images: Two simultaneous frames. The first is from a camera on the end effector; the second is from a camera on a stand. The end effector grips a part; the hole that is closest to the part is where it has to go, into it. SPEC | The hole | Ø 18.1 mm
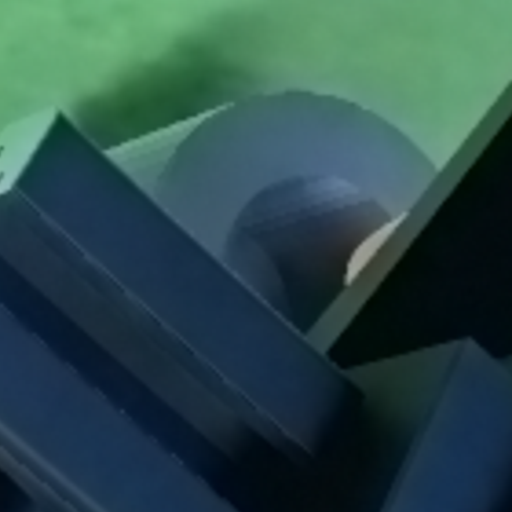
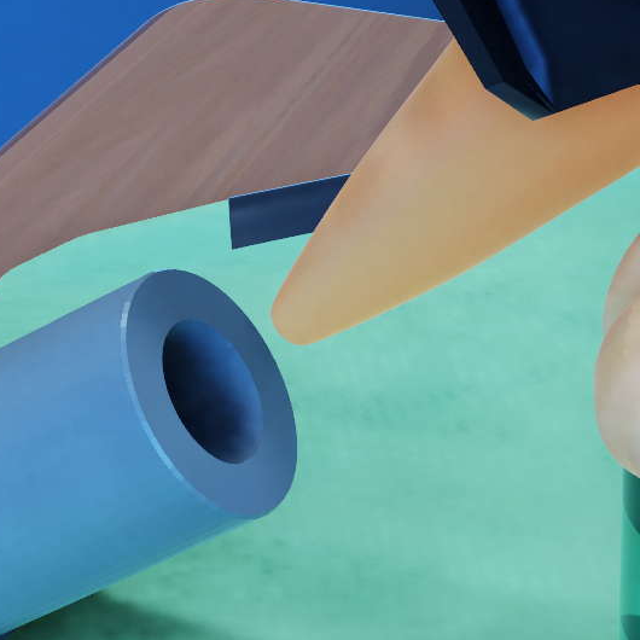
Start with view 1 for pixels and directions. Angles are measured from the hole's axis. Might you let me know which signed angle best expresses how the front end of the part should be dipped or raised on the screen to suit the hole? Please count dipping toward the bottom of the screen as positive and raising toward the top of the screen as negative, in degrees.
+8°

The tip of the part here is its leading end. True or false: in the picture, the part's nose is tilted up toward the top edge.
True

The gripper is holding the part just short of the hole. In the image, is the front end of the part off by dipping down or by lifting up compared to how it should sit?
up

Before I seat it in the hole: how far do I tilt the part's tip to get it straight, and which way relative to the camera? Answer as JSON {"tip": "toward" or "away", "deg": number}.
{"tip": "toward", "deg": 10}

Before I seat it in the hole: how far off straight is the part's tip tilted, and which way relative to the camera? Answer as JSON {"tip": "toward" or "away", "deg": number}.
{"tip": "away", "deg": 10}

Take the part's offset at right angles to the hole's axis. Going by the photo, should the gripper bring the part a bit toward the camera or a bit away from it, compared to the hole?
A bit away from the camera, 3.4 mm.

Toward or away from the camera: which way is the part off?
Toward the camera

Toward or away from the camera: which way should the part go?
Away from the camera
